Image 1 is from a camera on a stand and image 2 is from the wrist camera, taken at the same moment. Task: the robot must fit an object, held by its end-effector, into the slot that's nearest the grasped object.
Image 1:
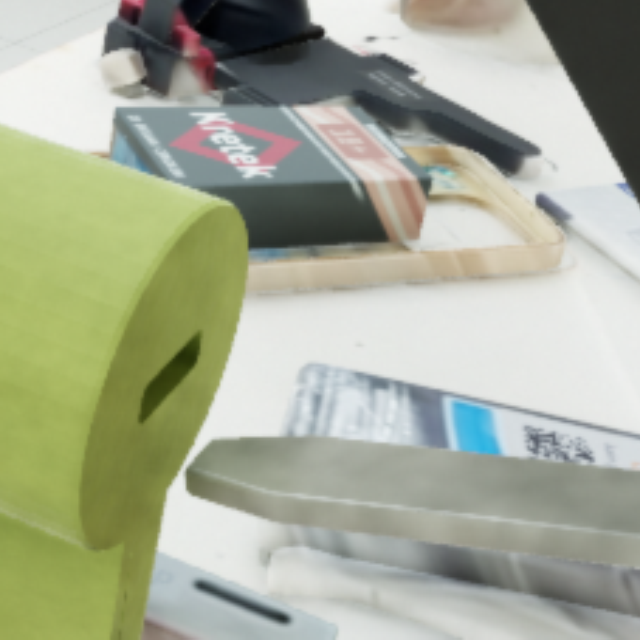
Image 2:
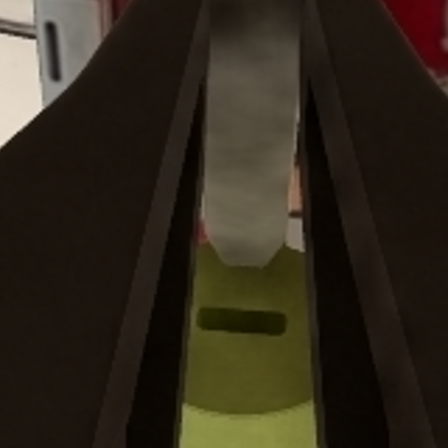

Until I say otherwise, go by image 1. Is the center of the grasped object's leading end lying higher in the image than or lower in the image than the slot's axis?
lower
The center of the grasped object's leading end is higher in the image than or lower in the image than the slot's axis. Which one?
lower
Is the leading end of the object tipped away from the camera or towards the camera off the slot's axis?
away
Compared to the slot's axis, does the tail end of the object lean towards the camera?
yes
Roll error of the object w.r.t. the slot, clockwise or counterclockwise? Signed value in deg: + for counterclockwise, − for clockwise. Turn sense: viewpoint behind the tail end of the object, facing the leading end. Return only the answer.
-0.2
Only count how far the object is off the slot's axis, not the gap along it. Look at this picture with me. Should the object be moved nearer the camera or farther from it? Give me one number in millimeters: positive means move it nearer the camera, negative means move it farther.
+6 mm
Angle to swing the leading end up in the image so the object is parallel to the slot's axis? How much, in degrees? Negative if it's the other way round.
+13.3
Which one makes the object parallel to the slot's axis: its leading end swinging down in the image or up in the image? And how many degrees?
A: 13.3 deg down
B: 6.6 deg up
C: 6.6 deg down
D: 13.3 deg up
D
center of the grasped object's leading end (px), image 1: x=196, y=465
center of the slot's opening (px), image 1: x=171, y=375
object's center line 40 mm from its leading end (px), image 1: x=589, y=511
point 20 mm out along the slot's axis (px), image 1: x=358, y=447
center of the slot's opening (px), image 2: x=241, y=321
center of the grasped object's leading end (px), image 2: x=244, y=258
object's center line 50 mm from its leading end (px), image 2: x=250, y=85
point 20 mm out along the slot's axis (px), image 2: x=243, y=232
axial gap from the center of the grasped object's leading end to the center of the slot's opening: 4 mm
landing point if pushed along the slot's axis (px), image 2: x=244, y=275
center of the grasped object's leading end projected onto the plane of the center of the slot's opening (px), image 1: x=160, y=451
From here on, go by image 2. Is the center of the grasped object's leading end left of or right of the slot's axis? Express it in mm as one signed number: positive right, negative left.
0
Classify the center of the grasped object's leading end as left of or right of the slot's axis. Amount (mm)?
0 mm
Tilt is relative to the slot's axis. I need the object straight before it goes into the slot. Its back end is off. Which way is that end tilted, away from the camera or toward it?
Toward the camera.
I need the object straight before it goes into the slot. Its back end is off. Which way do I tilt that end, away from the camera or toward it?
Away from the camera.
